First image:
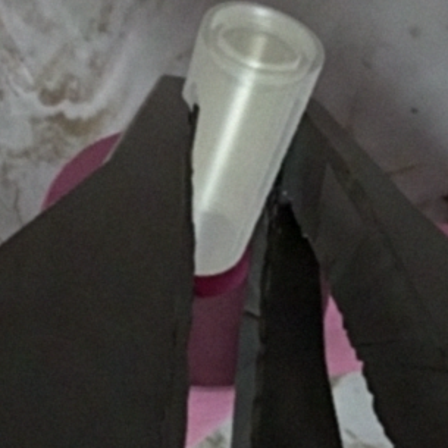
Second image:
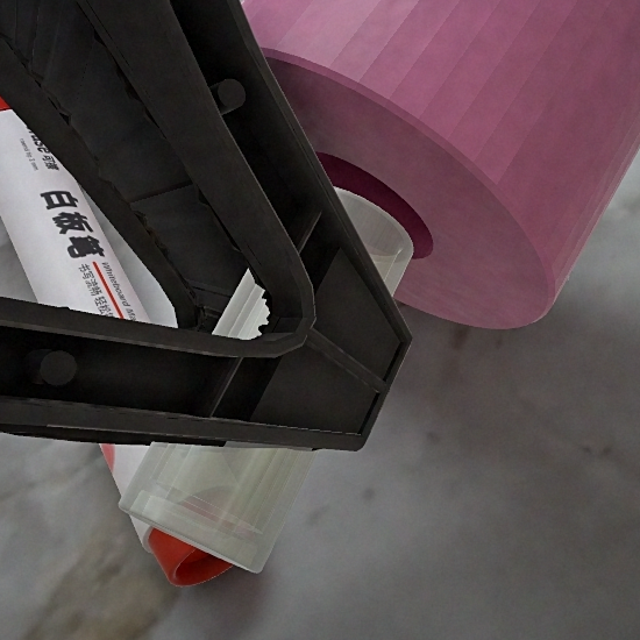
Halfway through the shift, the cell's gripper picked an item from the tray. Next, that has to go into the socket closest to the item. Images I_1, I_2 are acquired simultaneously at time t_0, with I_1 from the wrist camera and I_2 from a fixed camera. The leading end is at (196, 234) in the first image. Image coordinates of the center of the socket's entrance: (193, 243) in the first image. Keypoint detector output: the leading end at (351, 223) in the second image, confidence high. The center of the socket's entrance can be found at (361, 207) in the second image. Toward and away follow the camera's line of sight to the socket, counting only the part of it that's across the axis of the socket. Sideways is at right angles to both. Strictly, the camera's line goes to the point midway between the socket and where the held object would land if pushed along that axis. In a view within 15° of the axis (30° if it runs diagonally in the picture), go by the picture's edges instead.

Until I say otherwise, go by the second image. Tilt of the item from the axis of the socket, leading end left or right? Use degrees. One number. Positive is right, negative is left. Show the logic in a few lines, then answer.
Leading end at (351, 223)
30 mm back along its center line: (219, 477)
If it were straight, that would be at (188, 460)
The difference has a component of 34.8 px right
At about 10.31 px/mm, that's 34.8 / 10.31 = 3.4 mm
Its back end leans asin(3.4 / 30) = 7° that way, so its leading end points left
Answer: -7
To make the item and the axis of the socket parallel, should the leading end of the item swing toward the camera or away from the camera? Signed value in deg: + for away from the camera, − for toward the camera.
-3
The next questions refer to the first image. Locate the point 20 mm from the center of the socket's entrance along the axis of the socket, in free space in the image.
(239, 163)
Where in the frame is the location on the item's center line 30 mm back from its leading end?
(248, 79)
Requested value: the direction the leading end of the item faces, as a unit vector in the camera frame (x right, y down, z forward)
[-0.15, 0.69, 0.71]
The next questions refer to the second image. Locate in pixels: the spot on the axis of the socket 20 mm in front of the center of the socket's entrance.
(258, 355)
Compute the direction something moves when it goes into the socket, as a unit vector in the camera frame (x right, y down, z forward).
[0.50, -0.78, 0.37]
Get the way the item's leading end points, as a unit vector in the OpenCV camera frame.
[0.39, -0.82, 0.41]
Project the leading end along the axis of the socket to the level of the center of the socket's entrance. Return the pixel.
(362, 207)
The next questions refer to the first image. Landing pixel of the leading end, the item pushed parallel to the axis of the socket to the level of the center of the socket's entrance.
(191, 242)
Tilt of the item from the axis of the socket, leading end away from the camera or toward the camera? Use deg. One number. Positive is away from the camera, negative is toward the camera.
-2
